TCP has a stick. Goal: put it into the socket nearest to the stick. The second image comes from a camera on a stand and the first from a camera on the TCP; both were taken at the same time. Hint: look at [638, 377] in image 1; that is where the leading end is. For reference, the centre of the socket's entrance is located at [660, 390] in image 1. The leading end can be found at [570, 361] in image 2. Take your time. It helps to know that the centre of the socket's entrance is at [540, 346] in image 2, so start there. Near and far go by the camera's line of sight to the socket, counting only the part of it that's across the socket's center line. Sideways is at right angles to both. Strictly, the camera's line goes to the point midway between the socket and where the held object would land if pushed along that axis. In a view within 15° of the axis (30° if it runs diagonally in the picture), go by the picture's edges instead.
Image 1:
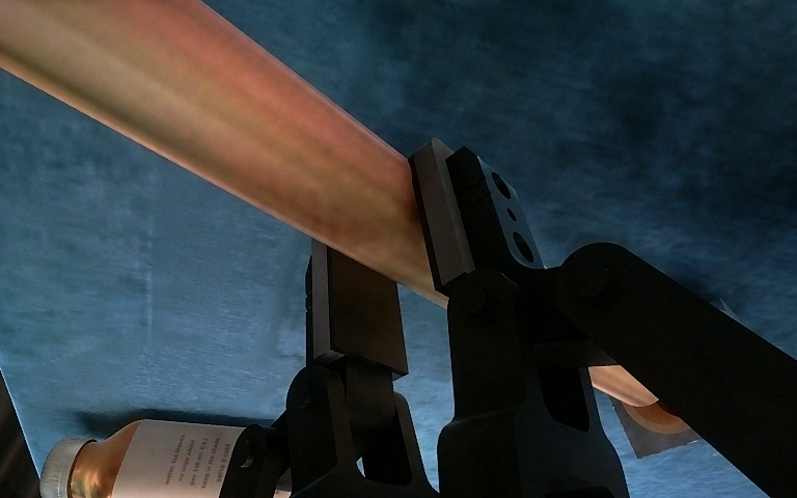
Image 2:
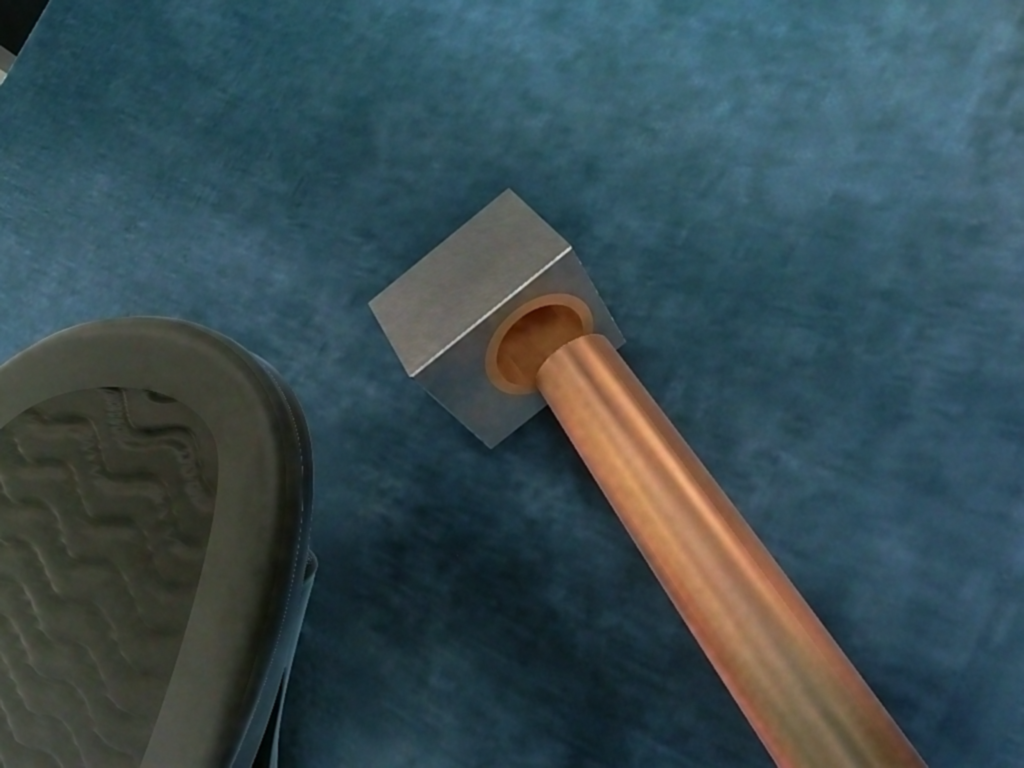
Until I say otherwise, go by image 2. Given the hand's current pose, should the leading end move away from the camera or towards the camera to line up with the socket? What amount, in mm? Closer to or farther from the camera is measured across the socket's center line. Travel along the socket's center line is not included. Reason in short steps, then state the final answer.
Image 2: leading end at [570, 361], socket at [540, 346]
Image 1: leading end at [638, 377], socket at [660, 390]
Let g be the gap along the axis, d the offset away from image 2's camera, and s the offset to the right in image 2
s ≈ 3.7 mm
In image 2 it looks 8.5 mm out along the axis: 0.74 g + 0.67 d - 0.01 s = 8.5
In image 1 it looks -6.3 mm across the axis (down is positive): -0.98 d + 0.21 s = -6.3
Solving: g = 5.0 mm, d = 7.2 mm
Answer: Towards, 7.2 mm

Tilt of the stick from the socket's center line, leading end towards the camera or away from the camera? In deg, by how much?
Towards, 15°
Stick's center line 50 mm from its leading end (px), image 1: [584, 342]
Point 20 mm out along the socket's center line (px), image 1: [644, 393]
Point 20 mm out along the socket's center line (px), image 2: [577, 391]
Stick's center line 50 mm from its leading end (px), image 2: [677, 515]
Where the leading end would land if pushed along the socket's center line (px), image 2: [562, 350]
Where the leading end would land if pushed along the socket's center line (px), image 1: [642, 377]
